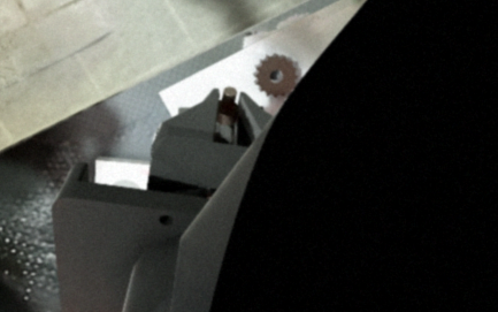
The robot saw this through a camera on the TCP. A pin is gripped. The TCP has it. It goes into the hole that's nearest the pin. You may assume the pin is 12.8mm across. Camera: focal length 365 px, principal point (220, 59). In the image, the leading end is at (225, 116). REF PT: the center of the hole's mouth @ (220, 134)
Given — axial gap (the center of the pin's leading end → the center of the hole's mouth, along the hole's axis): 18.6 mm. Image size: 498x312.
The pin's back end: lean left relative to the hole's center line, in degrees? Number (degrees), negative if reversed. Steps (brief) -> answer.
Leading end at (225, 116)
10 mm back along its center line: (227, 104)
If it were straight, that would be at (227, 103)
The difference has a component of 0.2 px right
At about 1.87 px/mm, that's 0.2 / 1.87 = 0.1 mm
Its back end leans asin(0.1 / 10) = 1° that way, so its leading end points left
Final answer: -1

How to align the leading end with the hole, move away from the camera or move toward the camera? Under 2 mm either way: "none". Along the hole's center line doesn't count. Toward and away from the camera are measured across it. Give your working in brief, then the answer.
Leading end at (225, 116), hole at (220, 134)
Gap along the axis ≈ 18.6 mm
Pushed straight in, it lands at (221, 138)
Its miss has a component of 4.3 px toward the camera
Scale that way ≈ 1.32 px/mm
Offset = 4.3 / 1.32 = 3.3 mm
Final answer: Away

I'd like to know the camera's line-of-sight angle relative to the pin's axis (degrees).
43°

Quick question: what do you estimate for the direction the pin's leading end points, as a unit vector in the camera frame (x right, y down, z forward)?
[-0.13, 0.78, 0.62]

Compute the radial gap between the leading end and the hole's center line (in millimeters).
3.3 mm
